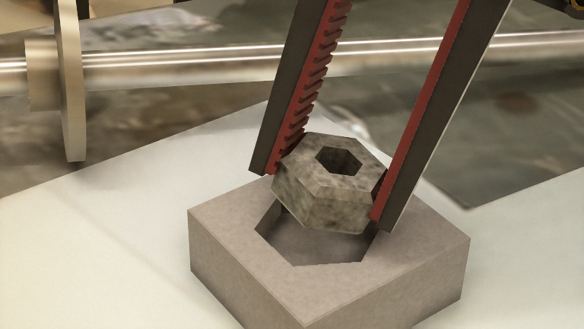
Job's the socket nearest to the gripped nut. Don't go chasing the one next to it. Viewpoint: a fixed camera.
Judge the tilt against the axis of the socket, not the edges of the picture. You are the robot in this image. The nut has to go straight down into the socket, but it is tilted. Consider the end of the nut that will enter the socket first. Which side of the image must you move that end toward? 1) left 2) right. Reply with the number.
2
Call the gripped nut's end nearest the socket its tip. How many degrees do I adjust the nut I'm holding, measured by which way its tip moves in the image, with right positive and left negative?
13°
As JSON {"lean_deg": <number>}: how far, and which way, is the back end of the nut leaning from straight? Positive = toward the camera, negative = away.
{"lean_deg": -2}
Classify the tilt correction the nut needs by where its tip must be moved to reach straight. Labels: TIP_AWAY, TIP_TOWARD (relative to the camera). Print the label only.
TIP_AWAY
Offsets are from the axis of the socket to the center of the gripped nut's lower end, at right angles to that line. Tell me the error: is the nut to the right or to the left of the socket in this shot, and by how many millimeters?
To the right, 1.1 millimeters
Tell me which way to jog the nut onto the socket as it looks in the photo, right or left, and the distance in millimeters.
Left, 1.1 millimeters
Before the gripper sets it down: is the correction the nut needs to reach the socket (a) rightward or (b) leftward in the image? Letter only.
b
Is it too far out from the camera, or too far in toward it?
Too far out from the camera, 2.0 mm.
